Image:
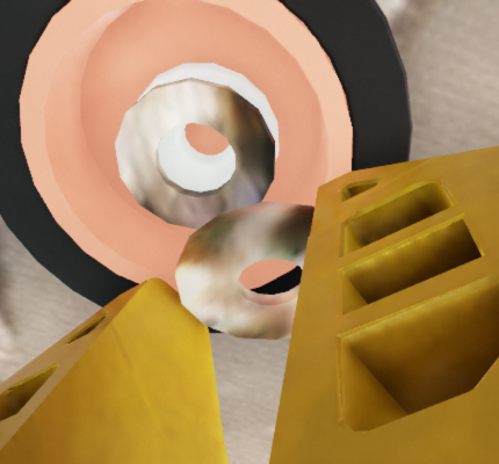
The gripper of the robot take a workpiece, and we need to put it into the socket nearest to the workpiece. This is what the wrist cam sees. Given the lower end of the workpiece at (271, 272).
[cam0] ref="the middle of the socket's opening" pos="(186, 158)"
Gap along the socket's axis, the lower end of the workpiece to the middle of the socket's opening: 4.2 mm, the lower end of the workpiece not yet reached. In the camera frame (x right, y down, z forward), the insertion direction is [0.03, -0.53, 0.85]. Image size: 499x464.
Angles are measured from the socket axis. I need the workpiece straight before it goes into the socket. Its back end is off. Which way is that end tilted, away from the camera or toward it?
Away from the camera.

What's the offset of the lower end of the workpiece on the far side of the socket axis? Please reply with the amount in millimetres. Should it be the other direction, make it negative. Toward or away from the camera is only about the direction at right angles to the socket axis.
14.0

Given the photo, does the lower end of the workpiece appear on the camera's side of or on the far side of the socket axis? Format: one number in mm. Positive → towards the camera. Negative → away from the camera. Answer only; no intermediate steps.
-14.0

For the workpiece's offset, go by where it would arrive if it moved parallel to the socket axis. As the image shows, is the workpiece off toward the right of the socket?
Yes

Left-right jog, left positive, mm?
17.0 mm

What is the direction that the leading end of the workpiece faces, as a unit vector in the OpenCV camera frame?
[-0.08, -0.68, 0.73]

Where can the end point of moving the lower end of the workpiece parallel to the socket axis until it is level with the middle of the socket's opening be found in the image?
(273, 257)
